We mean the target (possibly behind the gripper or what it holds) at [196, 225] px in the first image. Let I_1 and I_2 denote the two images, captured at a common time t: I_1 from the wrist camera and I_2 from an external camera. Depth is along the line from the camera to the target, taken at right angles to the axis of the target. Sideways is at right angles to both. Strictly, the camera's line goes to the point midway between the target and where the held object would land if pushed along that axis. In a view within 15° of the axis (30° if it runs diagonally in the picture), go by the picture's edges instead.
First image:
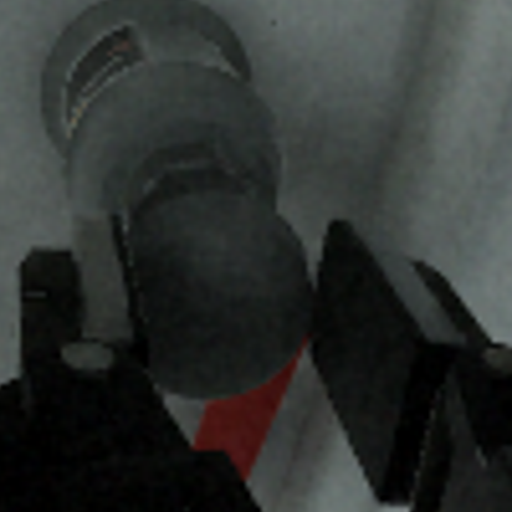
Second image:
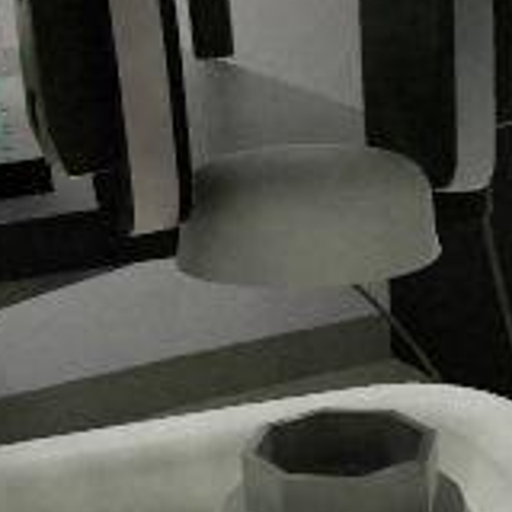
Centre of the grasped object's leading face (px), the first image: (206, 288)
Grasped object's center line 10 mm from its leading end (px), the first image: (218, 322)
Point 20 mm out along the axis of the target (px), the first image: (217, 282)
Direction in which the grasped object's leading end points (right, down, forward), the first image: [0.02, -0.37, 0.93]
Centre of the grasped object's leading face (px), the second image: (307, 252)
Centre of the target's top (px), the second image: (339, 442)
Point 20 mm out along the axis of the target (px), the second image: (330, 280)
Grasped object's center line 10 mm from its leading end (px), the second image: (303, 165)
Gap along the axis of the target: 24 mm
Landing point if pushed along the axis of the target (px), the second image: (320, 443)
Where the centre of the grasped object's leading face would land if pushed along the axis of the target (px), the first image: (182, 220)

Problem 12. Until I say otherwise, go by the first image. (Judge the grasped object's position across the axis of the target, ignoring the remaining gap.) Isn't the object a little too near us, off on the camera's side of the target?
Yes

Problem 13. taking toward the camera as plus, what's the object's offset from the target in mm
+2 mm

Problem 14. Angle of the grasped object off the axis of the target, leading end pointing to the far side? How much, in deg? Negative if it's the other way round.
-0.7

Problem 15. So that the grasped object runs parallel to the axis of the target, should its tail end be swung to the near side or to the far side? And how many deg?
0.7° to the near side
